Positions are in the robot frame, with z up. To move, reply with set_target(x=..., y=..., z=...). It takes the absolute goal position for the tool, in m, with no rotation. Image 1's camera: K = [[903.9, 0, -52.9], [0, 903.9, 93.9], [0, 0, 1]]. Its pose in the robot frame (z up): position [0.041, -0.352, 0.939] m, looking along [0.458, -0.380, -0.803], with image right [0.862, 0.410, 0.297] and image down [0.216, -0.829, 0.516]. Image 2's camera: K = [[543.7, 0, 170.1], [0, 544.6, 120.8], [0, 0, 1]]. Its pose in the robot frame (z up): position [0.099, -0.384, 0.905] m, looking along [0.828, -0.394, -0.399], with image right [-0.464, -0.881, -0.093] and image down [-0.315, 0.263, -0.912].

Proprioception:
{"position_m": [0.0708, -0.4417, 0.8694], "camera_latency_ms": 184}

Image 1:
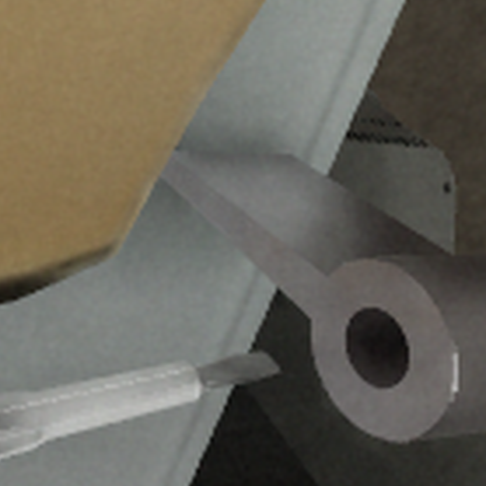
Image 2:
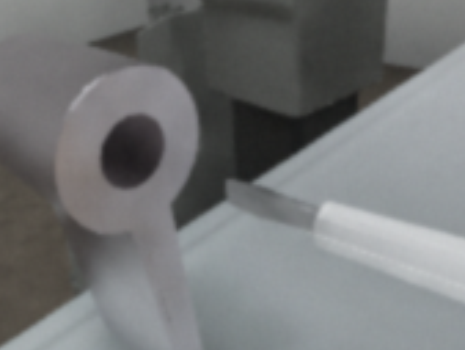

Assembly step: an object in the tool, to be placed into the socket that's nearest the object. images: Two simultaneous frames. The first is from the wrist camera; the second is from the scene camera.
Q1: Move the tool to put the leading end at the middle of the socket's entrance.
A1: set_target(x=0.0821, y=-0.4321, z=0.8745)
